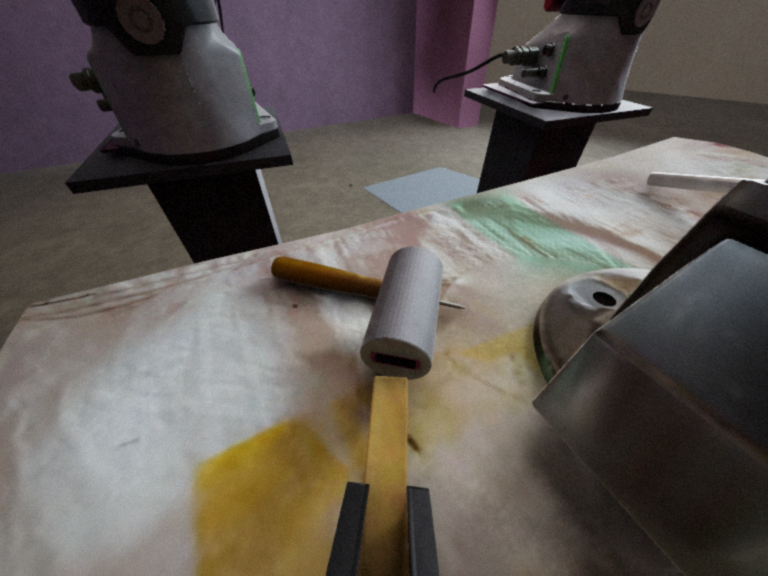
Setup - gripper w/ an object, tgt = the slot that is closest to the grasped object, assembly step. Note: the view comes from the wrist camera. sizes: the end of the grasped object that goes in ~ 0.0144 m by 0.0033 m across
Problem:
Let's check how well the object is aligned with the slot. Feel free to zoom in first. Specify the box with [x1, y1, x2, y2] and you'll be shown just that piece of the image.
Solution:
[250, 290, 500, 540]
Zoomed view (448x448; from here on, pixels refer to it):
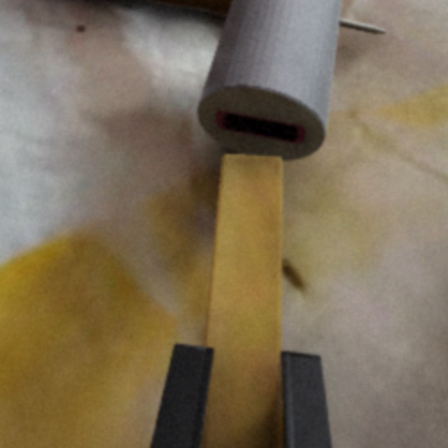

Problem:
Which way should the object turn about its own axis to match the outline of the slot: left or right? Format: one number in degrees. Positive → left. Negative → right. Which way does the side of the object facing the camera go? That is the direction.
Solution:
3

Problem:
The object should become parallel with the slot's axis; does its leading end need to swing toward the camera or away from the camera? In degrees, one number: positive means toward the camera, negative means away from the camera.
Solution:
-8

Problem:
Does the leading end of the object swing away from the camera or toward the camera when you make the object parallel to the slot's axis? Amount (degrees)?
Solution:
away, 8°

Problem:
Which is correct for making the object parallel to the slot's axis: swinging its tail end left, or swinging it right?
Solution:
left

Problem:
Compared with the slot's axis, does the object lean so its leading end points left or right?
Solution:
left

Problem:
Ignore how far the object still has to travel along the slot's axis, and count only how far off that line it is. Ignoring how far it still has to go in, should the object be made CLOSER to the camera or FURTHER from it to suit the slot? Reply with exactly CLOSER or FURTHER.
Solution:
FURTHER

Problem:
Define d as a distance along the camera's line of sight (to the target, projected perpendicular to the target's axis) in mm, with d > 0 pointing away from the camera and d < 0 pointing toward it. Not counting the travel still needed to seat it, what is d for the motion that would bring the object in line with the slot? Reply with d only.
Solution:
2

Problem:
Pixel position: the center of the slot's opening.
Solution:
(259, 127)

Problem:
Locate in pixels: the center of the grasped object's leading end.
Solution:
(252, 156)

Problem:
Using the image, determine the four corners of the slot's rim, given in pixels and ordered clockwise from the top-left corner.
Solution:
(222, 112), (298, 126), (296, 142), (223, 127)

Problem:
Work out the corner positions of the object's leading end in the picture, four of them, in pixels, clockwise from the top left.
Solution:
(222, 151), (283, 155), (281, 160), (222, 156)

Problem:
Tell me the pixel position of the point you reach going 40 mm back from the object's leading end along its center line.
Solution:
(240, 376)

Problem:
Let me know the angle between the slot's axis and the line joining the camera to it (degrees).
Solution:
59°

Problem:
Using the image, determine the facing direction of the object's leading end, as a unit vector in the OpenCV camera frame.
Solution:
[0.07, -0.80, 0.59]

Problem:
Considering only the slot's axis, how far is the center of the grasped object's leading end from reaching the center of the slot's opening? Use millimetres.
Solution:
9 mm

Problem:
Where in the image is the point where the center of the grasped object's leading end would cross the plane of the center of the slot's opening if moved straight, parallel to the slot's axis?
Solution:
(259, 123)

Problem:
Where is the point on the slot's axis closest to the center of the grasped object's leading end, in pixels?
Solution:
(252, 160)
